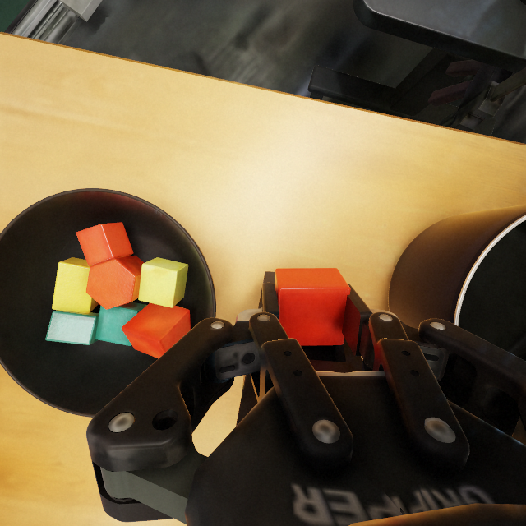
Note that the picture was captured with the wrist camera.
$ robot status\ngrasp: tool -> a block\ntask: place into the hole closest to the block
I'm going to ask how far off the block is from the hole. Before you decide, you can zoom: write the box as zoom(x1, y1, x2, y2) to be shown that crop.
zoom(220, 270, 360, 410)
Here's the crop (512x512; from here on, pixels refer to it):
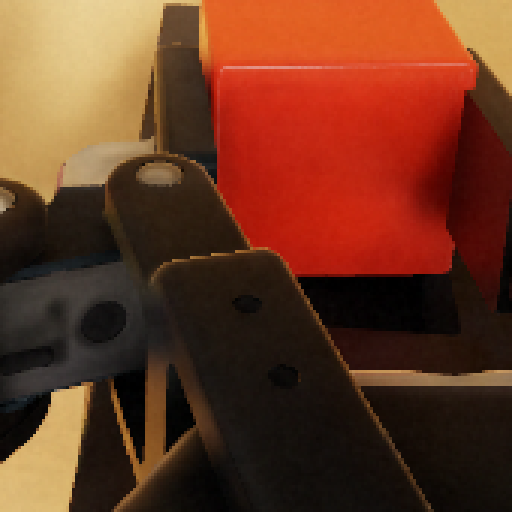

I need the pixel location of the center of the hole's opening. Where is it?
[313, 254]

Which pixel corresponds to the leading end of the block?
[315, 227]

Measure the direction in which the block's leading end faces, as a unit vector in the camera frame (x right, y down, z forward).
[-0.01, 0.92, 0.38]

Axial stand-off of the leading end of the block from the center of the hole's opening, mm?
5 mm

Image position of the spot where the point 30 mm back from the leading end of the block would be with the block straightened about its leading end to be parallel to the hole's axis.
[330, 63]

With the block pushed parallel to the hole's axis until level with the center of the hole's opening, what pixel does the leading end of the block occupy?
[312, 251]

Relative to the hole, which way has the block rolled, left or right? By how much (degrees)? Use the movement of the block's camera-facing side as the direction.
Right, 7°

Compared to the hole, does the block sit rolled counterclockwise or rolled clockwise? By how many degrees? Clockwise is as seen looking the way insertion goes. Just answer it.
Counterclockwise, 7°

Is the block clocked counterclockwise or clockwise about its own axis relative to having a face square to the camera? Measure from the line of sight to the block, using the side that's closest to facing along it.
Counterclockwise

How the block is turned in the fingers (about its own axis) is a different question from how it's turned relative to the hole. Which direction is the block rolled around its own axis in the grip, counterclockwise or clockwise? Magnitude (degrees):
Counterclockwise, 1°

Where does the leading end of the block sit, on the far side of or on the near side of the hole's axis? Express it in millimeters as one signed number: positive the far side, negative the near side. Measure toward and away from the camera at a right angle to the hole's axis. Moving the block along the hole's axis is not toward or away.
1

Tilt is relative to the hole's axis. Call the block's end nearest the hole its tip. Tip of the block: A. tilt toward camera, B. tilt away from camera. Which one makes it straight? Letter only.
B

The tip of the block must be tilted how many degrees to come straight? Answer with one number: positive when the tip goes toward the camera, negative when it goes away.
-4°
